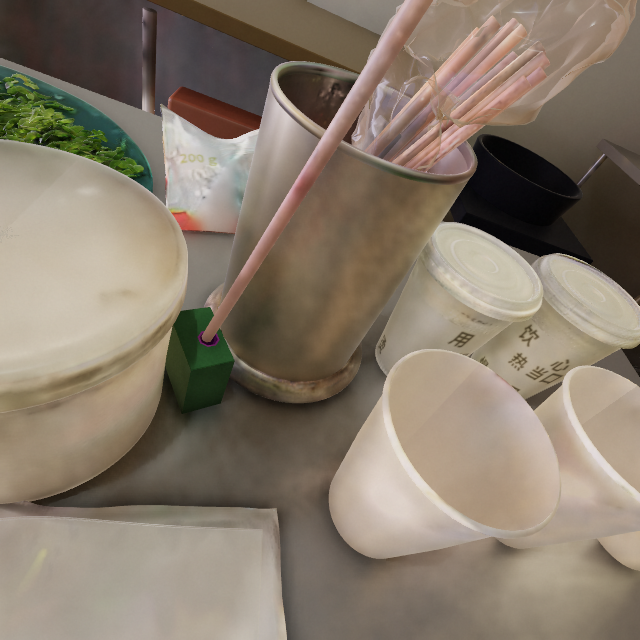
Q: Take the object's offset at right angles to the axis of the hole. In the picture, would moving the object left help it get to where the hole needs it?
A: No

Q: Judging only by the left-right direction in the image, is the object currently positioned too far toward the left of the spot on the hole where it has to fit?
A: Yes

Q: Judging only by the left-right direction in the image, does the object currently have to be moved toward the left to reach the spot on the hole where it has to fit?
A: No

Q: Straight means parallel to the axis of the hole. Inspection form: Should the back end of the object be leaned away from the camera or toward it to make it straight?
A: The back end should be leaned 8° away from the camera.

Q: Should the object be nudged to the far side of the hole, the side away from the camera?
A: Yes

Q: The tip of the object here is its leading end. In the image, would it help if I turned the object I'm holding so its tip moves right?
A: Yes

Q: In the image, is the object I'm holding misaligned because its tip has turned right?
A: No
